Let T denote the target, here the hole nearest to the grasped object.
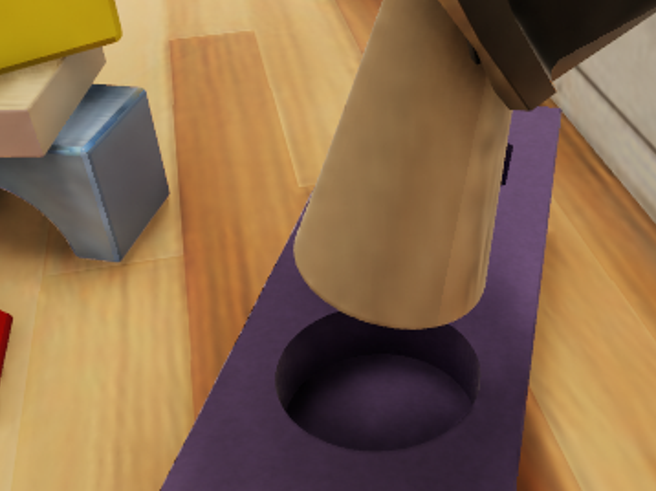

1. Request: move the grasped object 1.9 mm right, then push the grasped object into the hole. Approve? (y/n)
No. That move goes the wrong way. Tilt the grasped object's top 12° left, pivoting on its bottom. Shift the grasped object 1.9 mm left. Then slide it straight in.
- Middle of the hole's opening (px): [377, 371]
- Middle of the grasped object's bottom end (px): [389, 265]
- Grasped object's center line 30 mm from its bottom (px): [452, 25]
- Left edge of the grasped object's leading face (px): [293, 251]
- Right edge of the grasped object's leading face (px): [482, 278]
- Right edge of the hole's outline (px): [480, 368]
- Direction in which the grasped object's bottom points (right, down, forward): [-0.18, 0.70, 0.70]
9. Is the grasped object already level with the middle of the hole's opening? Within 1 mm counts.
No
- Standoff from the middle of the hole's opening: 18.1 mm
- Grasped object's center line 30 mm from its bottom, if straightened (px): [385, 18]
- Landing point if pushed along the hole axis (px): [391, 369]
